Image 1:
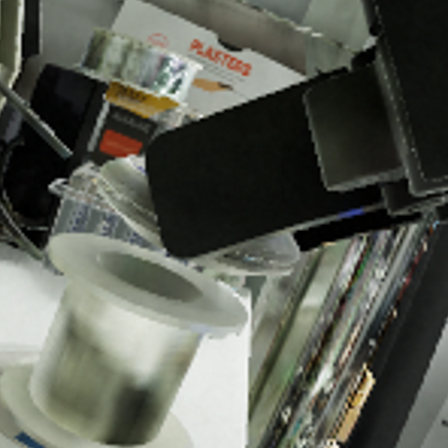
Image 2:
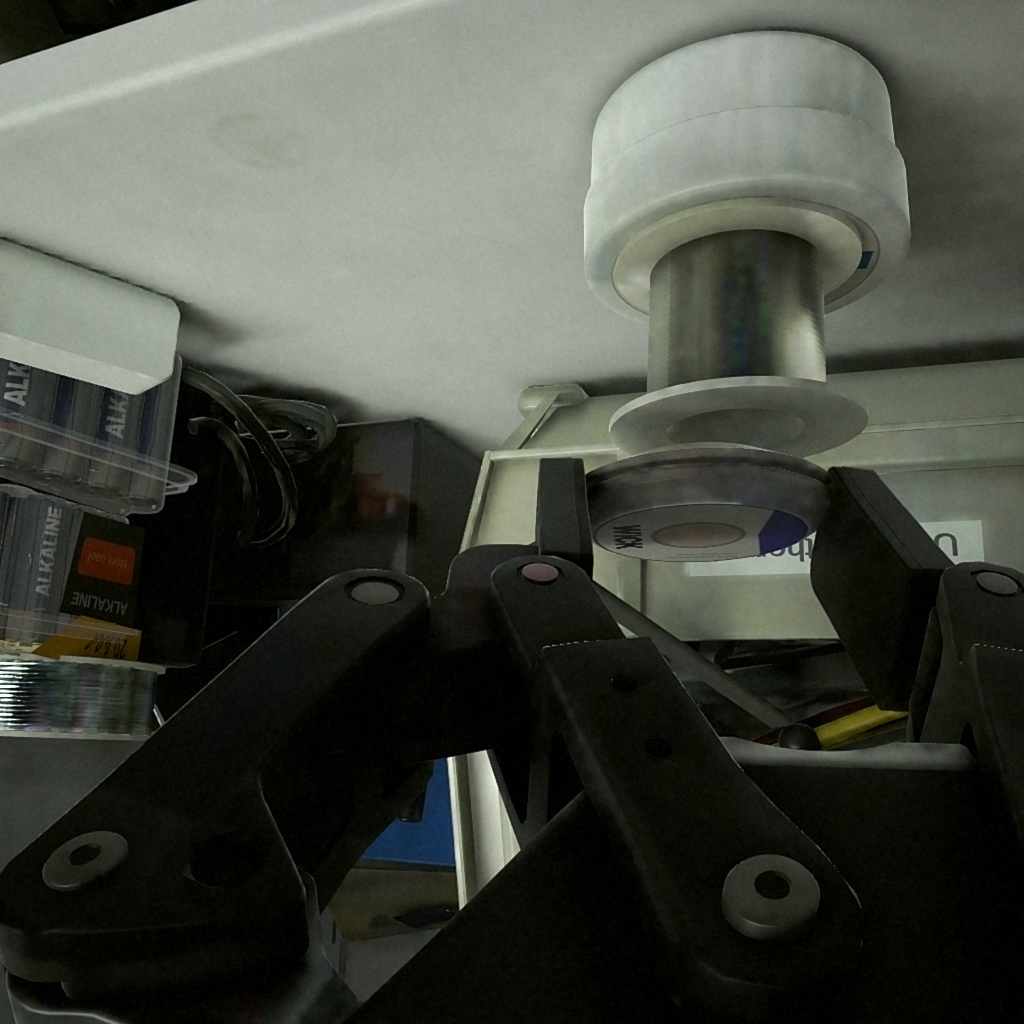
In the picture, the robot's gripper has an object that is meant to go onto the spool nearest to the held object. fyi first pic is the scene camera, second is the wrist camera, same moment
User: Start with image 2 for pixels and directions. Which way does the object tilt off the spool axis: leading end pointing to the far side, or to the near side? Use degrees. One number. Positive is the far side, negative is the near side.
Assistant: 4
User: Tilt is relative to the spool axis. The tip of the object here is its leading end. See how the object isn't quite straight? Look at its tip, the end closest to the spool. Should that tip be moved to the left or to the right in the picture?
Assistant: Right
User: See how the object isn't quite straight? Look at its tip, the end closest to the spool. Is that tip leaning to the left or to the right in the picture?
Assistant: Left
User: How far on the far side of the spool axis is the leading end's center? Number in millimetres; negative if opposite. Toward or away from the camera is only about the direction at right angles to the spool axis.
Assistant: -3.3
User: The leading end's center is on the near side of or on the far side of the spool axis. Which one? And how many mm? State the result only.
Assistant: Near side, 3.3 mm
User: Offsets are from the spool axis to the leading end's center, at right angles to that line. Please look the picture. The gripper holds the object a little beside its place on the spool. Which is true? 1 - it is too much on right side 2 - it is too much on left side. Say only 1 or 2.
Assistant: 2
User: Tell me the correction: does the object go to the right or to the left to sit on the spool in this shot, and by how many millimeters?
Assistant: To the right, 6.3 millimeters
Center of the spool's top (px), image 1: (149, 274)
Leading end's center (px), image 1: (187, 243)
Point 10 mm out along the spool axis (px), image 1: (167, 228)
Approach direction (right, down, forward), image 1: [-0.38, 0.90, 0.23]
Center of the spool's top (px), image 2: (735, 432)
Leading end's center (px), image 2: (697, 470)
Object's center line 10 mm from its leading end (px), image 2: (700, 527)
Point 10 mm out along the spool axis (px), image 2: (736, 488)
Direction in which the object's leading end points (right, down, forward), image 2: [0.02, -0.95, 0.30]
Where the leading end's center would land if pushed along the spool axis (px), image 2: (697, 427)
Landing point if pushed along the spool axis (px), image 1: (173, 277)
